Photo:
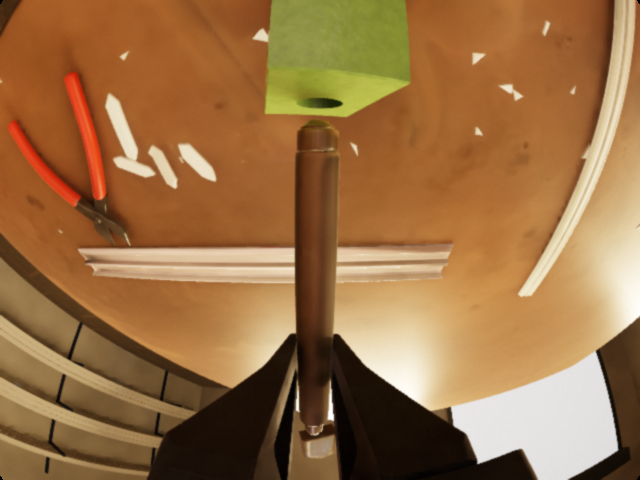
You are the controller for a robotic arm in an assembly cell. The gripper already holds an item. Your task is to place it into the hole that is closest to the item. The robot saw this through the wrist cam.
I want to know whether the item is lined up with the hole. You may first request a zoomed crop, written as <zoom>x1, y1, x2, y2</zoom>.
<zoom>250, 60, 460, 270</zoom>
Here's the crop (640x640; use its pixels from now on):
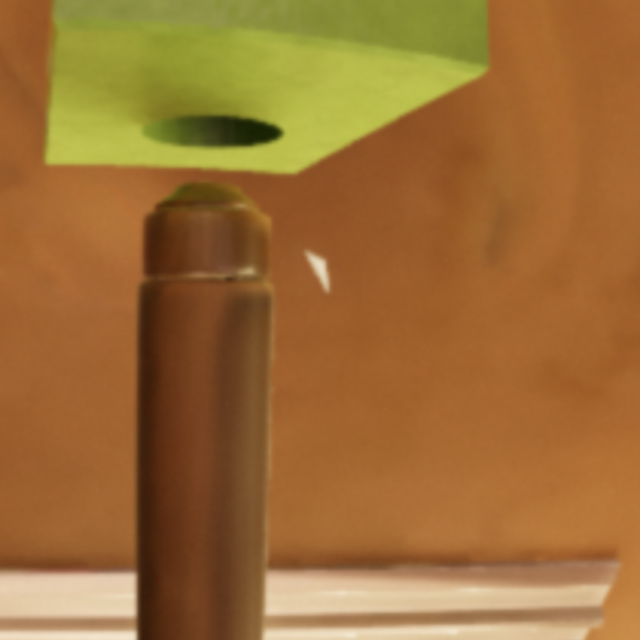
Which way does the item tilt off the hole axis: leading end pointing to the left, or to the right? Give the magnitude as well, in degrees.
0 degrees
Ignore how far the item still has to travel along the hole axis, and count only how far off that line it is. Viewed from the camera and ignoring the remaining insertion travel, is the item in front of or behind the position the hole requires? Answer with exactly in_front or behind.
in_front
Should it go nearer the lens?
No
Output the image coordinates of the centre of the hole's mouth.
(212, 133)
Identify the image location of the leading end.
(207, 186)
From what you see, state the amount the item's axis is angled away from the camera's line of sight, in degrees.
81 degrees
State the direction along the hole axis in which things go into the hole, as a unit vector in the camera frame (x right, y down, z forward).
[0.02, -0.97, -0.26]
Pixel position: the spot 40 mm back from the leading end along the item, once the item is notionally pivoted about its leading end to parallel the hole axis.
(202, 561)
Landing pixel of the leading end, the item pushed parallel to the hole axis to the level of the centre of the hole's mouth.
(208, 122)
